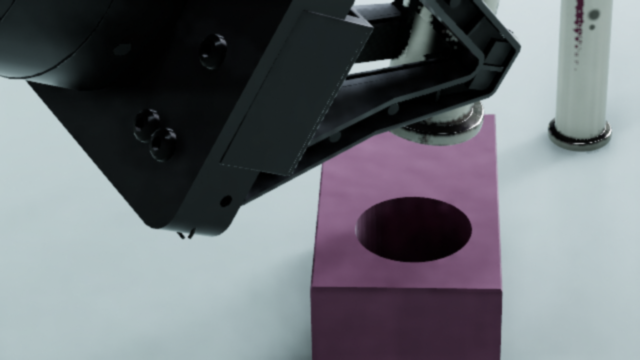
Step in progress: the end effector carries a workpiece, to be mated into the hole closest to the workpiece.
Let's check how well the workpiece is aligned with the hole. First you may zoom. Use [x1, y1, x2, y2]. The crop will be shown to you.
[250, 0, 610, 360]
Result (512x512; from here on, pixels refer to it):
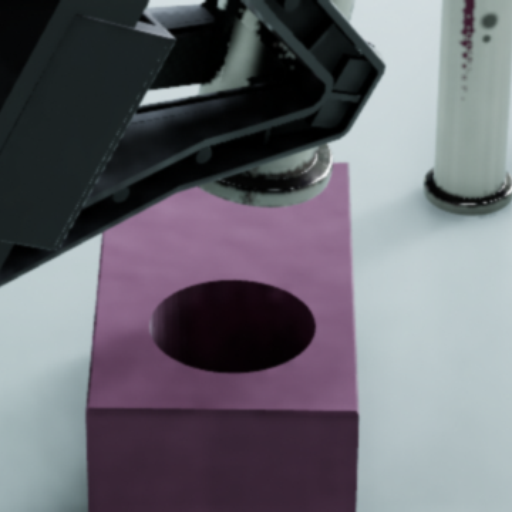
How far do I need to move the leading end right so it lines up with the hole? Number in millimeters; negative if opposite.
-2
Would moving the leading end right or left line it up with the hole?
left
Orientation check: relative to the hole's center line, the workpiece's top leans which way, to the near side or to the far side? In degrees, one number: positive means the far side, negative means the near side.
-2
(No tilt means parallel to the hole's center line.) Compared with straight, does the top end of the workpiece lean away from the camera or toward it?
toward
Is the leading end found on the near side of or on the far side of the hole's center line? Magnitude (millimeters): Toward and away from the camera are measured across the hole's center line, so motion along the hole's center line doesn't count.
2 mm to the near side
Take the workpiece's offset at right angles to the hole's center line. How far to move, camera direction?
2 mm away from the camera.
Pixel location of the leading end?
(248, 161)
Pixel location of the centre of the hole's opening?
(232, 325)
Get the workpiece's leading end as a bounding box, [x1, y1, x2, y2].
[167, 115, 329, 209]
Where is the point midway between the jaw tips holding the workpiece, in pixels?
(306, 46)
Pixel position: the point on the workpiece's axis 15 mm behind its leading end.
(267, 79)
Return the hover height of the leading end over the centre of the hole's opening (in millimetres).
32
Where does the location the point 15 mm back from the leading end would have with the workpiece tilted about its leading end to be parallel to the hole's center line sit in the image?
(249, 76)
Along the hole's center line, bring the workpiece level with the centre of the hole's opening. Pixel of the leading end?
(247, 334)
